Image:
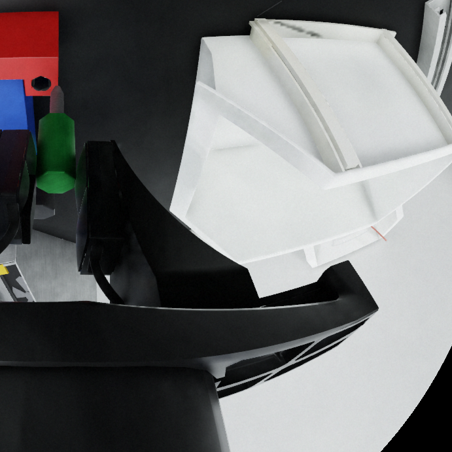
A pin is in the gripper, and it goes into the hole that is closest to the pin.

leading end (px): (57, 87)
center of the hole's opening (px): (41, 84)
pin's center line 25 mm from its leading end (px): (56, 125)
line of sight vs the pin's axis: 38°
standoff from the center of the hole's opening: 0.003 m
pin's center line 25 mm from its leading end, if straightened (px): (56, 129)
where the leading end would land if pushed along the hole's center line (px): (57, 83)
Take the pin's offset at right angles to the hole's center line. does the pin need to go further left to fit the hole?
yes
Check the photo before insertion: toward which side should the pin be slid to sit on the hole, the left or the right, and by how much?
The left, 8 mm
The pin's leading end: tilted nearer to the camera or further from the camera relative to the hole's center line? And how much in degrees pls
5° further
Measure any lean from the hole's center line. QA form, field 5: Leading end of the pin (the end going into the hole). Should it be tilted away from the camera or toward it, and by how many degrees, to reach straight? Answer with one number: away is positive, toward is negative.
-5°
